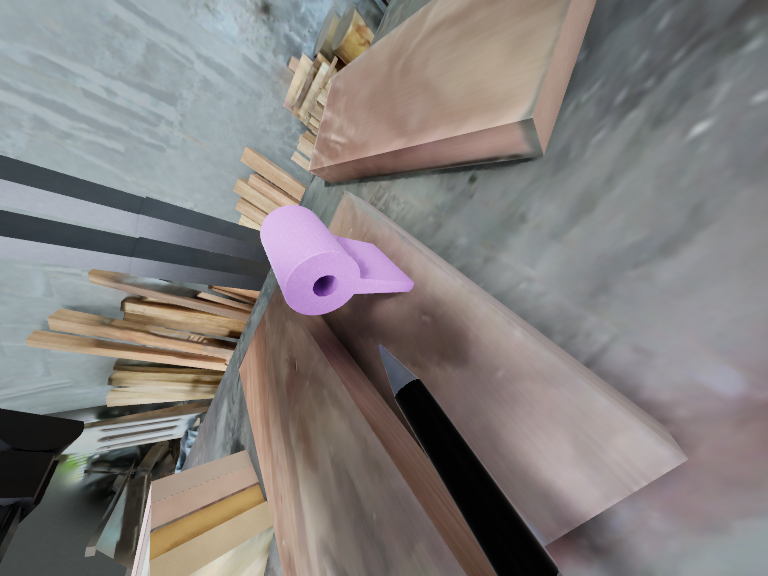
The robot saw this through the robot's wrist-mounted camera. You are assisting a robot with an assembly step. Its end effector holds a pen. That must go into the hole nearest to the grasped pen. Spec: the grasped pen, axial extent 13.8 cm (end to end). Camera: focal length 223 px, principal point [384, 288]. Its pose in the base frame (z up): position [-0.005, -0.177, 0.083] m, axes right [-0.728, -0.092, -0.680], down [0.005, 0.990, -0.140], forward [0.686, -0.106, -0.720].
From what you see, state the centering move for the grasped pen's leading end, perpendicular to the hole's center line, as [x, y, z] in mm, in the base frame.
[0.9, 1.2, 3.8]

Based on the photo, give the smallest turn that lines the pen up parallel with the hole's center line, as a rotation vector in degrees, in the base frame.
[-2, -3, -1]

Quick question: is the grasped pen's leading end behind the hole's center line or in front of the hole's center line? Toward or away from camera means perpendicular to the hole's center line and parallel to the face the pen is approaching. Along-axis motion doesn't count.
Behind

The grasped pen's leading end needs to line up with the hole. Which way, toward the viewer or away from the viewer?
Toward

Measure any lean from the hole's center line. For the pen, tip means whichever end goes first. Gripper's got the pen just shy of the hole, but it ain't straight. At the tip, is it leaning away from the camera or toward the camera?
Away

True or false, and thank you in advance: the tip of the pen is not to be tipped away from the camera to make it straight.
True

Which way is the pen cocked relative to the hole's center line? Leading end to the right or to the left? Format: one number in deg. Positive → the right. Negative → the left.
1

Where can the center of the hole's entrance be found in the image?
[325, 286]

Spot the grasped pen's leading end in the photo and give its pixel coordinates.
[379, 345]

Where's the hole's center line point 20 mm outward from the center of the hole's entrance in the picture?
[351, 327]

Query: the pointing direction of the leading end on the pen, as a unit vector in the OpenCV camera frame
[-0.49, -0.56, 0.66]

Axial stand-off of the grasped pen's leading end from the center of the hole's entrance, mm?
29 mm

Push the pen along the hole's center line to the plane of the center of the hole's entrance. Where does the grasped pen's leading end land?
[337, 284]

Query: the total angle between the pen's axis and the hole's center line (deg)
4°
